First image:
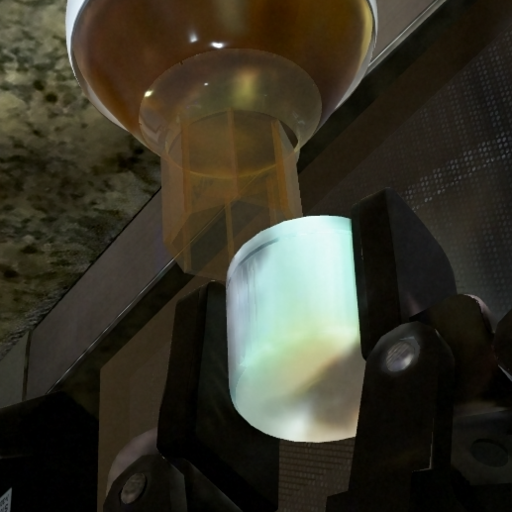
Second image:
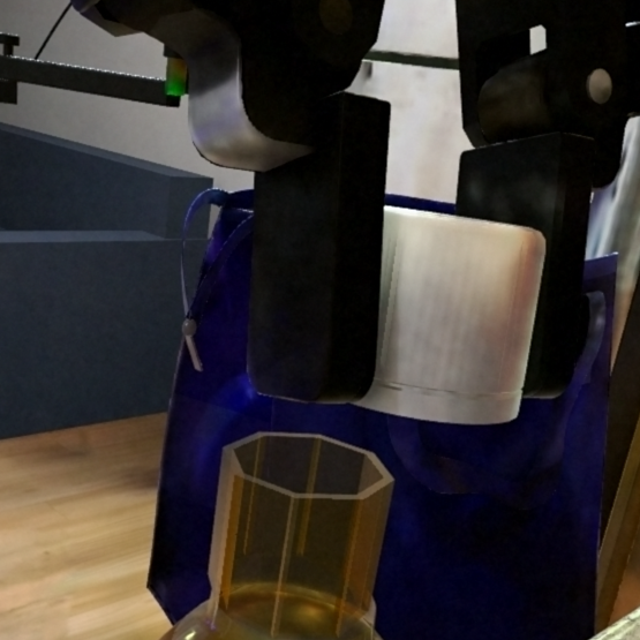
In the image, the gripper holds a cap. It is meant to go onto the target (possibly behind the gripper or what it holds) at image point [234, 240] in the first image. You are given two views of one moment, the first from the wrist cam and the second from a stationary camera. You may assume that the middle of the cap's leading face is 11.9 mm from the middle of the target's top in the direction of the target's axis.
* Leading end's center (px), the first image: [315, 277]
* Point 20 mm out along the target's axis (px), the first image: [242, 333]
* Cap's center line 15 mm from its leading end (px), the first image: [324, 345]
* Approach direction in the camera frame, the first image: [-0.14, -0.76, 0.64]
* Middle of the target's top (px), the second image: [307, 463]
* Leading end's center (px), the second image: [411, 393]
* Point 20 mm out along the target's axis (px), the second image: [328, 329]
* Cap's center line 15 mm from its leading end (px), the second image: [429, 289]
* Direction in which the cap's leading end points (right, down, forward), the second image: [-0.14, 0.95, 0.28]
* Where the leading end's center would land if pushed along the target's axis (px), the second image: [396, 469]
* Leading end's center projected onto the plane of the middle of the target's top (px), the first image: [307, 223]

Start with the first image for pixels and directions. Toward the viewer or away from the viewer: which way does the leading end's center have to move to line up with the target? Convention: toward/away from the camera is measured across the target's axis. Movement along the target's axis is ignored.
Away

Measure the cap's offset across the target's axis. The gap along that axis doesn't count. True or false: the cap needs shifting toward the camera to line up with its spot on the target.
False

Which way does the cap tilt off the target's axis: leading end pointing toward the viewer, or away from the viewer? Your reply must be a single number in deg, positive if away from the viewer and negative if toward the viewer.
+5

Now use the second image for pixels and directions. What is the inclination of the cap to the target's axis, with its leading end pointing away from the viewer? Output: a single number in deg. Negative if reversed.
-5
